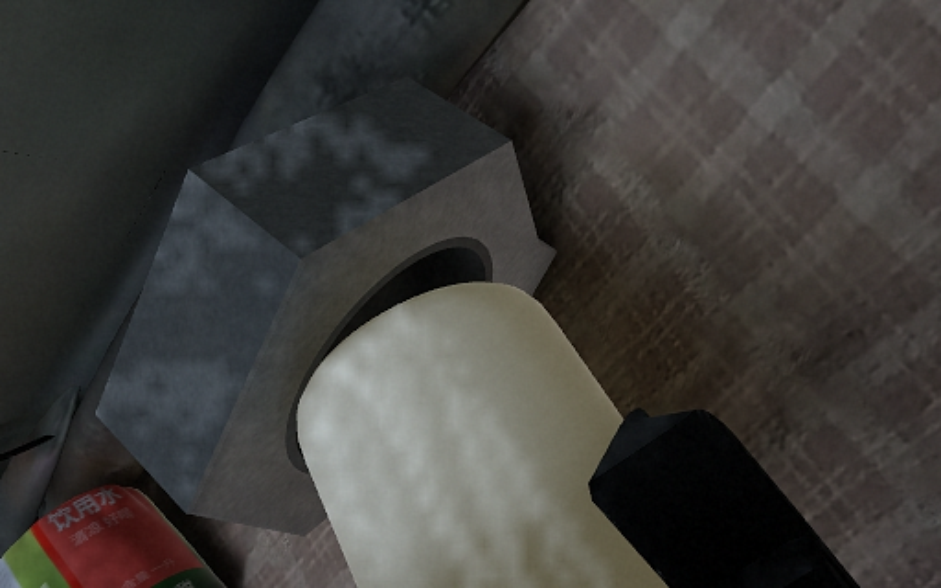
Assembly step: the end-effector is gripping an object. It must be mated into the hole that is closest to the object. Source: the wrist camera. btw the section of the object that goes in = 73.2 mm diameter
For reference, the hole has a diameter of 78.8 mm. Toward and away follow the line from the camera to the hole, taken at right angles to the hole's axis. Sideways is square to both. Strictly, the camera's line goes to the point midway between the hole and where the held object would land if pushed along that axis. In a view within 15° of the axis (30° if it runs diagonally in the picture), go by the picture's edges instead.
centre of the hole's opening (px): x=399, y=359
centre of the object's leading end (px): x=416, y=360
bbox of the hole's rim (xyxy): [295, 247, 485, 465]
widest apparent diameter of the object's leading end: 247 px
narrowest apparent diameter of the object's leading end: 110 px
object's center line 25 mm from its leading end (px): x=459, y=438
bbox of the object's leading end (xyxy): [299, 277, 521, 431]
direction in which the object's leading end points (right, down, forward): [-0.47, -0.74, 0.48]
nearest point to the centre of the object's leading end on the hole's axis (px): x=431, y=385
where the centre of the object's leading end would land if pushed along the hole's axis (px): x=381, y=332
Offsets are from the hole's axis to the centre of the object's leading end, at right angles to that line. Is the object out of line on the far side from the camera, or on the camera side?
On the camera side, 21 mm.
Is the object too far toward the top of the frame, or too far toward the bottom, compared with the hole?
Too far toward the top
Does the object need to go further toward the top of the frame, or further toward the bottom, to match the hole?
Further toward the bottom
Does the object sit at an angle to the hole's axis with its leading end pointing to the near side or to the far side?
far side
